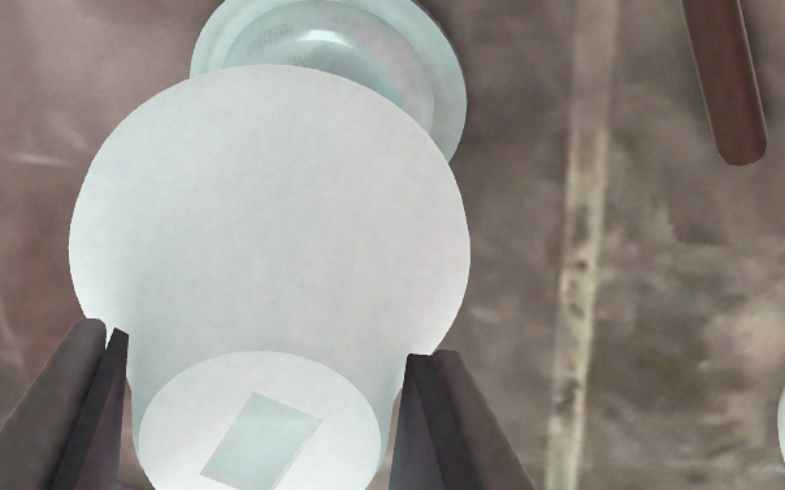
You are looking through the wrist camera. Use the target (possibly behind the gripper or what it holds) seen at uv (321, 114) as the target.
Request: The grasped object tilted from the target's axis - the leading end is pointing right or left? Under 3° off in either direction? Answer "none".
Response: Left
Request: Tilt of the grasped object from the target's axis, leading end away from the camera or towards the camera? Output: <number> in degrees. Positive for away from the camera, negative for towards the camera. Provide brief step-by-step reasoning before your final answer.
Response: If it were straight, the grasped object would be seen about 38° from end-on
It's seen about 31° from end-on
Its back end leans 38 - 31 = 7° towards the camera, so its leading end points away from the camera
=> 7
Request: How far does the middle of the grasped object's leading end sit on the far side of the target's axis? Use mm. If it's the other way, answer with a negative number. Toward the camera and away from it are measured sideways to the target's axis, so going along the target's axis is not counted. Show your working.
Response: Leading end at [273, 236], target at [321, 114]
Gap along the axis ≈ 36.6 mm
Pushed straight on, it lands at [316, 117]
Its miss has a component of 4.3 px away from the camera
Scale that way ≈ 4.82 px/mm
Offset = 4.3 / 4.82 = 0.9 mm
=> 0.9
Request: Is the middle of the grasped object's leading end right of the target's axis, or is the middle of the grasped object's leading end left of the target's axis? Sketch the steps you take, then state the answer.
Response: Leading end at [273, 236], target at [321, 114]
Gap along the axis ≈ 36.6 mm
Pushed straight on, it lands at [316, 117]
Its miss has a component of 3.4 px left
Scale that way ≈ 5.66 px/mm
Offset = 3.4 / 5.66 = 0.6 mm
=> Left
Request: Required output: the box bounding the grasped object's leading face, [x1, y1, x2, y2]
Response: [79, 61, 462, 386]
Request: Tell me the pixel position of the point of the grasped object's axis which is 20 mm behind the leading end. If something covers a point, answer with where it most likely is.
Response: [268, 313]
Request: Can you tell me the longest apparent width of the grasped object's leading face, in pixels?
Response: 382
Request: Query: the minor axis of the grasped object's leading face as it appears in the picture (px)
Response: 325
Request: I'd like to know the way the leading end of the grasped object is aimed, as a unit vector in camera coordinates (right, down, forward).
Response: [-0.05, -0.50, 0.87]
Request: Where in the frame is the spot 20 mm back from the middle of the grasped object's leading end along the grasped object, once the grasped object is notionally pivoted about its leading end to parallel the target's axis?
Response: [243, 320]
